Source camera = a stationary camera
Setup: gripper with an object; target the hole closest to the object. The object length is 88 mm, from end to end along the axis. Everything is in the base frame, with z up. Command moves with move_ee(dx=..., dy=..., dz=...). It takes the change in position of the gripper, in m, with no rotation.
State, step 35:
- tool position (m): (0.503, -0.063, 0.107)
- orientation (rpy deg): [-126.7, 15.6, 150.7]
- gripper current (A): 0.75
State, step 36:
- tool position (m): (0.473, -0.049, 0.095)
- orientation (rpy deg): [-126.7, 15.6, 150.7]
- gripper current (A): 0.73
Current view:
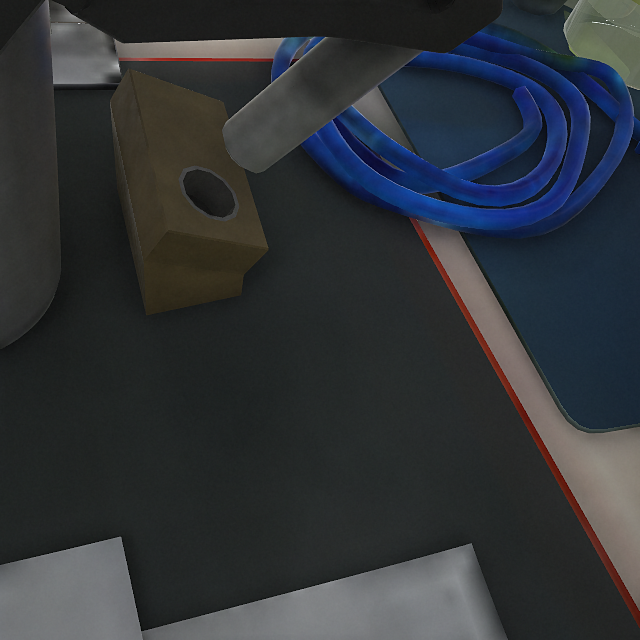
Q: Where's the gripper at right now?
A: (0.473, -0.049, 0.095)
